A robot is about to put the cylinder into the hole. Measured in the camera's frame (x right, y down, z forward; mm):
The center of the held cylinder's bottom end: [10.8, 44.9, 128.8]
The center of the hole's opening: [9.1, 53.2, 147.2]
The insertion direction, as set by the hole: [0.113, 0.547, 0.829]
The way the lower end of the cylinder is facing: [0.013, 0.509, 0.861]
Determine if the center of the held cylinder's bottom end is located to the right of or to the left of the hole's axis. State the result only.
right
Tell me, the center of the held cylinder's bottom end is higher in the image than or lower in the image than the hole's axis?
lower
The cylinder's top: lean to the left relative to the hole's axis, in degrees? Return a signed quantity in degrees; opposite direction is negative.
-5.7
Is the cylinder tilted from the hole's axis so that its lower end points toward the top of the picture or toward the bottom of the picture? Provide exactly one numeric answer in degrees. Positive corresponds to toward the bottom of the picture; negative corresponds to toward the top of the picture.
-2.8
